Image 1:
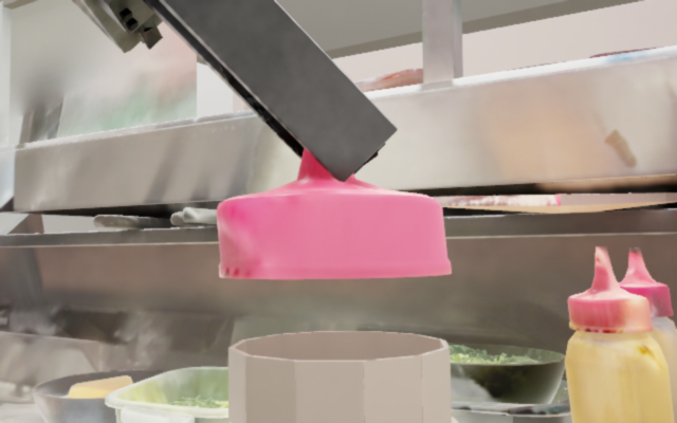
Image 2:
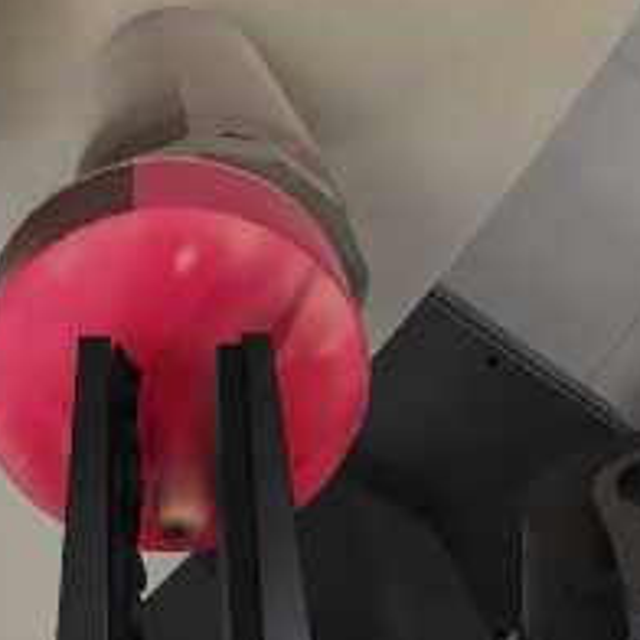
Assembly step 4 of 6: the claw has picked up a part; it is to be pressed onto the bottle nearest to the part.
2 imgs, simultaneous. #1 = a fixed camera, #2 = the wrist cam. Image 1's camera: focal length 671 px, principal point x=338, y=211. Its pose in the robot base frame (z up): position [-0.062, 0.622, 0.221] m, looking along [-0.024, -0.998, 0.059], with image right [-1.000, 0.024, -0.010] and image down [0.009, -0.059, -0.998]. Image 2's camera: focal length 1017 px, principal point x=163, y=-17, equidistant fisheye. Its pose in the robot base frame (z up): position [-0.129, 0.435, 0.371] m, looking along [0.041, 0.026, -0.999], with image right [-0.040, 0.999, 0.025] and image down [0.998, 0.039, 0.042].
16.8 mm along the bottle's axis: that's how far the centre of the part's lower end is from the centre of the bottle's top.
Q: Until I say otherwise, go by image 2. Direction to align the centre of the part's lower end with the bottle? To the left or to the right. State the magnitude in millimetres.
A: 10 mm right
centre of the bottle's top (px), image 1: x=339, y=343
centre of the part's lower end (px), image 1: x=335, y=274
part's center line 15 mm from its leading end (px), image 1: x=334, y=218
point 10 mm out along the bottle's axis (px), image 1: x=339, y=303
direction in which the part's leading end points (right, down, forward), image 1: [0.02, 1.00, -0.06]
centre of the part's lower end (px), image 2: x=167, y=336
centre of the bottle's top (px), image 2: x=220, y=298
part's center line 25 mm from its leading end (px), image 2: x=172, y=402
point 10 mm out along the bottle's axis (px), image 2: x=225, y=318
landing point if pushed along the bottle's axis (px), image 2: x=165, y=301
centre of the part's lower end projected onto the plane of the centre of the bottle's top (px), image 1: x=336, y=338
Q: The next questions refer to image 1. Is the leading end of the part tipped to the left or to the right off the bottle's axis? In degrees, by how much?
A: 0.3° right
